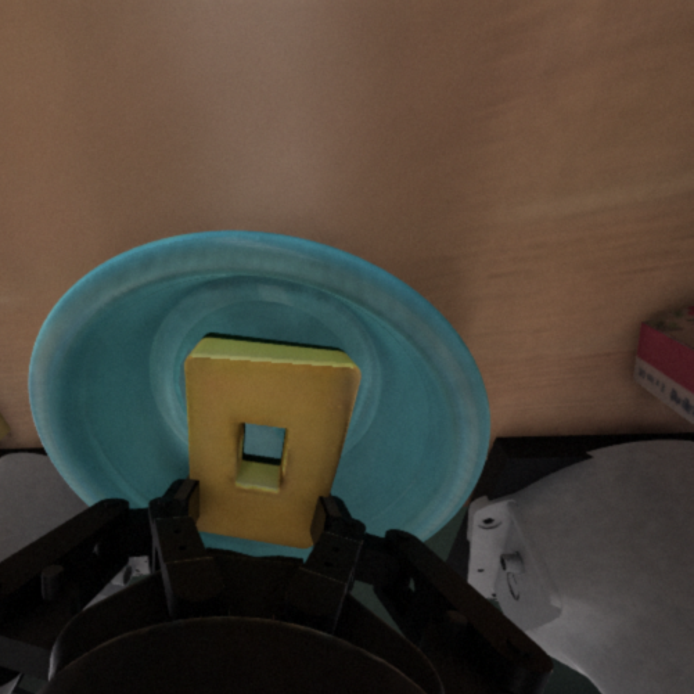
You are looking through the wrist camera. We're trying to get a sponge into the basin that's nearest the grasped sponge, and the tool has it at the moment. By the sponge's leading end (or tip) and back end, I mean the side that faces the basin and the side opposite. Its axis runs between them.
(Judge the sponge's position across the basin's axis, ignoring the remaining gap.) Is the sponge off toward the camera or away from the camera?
toward the camera
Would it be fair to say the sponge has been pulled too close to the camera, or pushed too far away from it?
pulled
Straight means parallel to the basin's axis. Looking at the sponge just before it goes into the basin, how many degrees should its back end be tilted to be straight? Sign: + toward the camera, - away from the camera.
-8.5°
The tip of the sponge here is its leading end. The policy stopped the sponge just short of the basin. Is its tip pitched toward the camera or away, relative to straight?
Its tip is pitched away from the camera.
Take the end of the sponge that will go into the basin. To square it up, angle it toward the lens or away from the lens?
Toward the lens
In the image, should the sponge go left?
Yes
